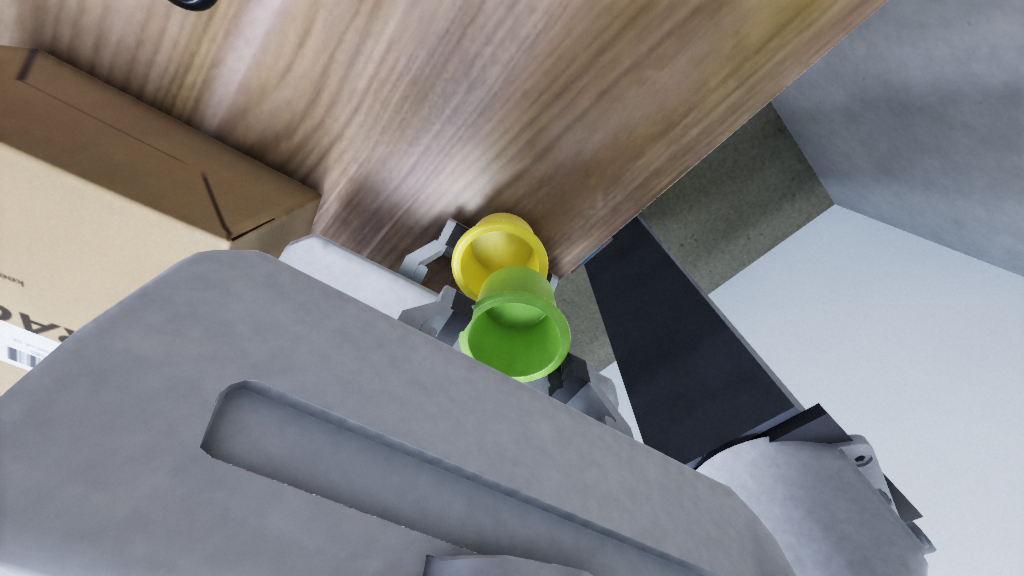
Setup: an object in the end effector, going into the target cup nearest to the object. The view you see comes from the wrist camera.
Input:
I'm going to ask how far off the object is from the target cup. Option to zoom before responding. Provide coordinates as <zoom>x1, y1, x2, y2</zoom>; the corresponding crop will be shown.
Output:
<zoom>420, 180, 600, 360</zoom>
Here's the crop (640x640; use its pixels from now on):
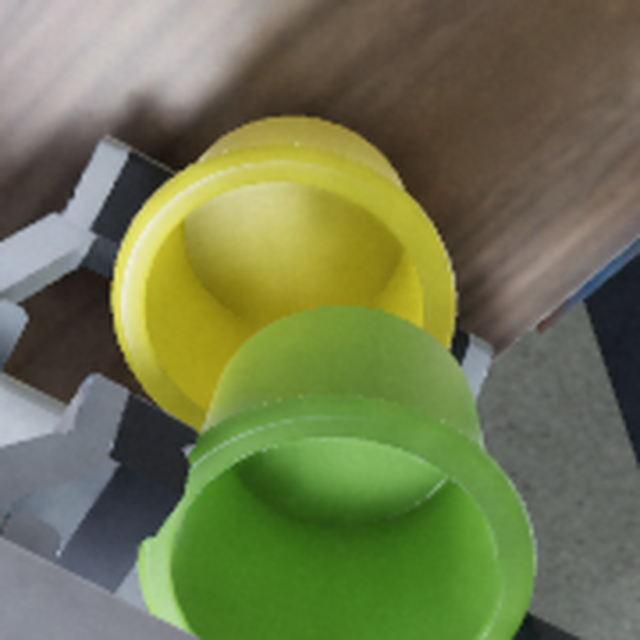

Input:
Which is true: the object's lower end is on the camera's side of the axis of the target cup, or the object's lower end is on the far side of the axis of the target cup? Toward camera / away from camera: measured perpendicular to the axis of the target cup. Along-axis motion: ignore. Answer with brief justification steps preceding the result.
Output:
Leading end at (343, 421), target cup at (283, 315)
Gap along the axis ≈ 17.9 mm
Pushed straight in, it lands at (345, 364)
Its miss has a component of 45.0 px away from the camera
Scale that way ≈ 5.53 px/mm
Offset = 45.0 / 5.53 = 8.1 mm
Answer: Far side

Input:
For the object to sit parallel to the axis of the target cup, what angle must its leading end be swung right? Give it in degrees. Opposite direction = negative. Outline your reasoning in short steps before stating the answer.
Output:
Leading end at (343, 421)
30 mm back along its center line: (336, 542)
If it were straight, that would be at (341, 539)
The difference has a component of 3.9 px left
At about 7.65 px/mm, that's 3.9 / 7.65 = 0.5 mm
Its back end leans asin(0.5 / 30) = 1° that way, so its leading end points right
Answer: -1

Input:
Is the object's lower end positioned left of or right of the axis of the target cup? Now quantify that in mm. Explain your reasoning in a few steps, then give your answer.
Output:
Leading end at (343, 421), target cup at (283, 315)
Gap along the axis ≈ 17.9 mm
Pushed straight in, it lands at (345, 364)
Its miss has a component of 65.3 px right
Scale that way ≈ 6.23 px/mm
Offset = 65.3 / 6.23 = 10.5 mm
Answer: 10.5 mm right

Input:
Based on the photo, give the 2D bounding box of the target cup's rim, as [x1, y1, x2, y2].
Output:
[143, 183, 422, 433]

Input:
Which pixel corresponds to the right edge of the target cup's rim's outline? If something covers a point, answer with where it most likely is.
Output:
(423, 325)

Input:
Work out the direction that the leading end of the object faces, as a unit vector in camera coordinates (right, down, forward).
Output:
[0.04, -0.50, 0.86]

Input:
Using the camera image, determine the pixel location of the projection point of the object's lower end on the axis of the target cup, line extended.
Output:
(276, 369)
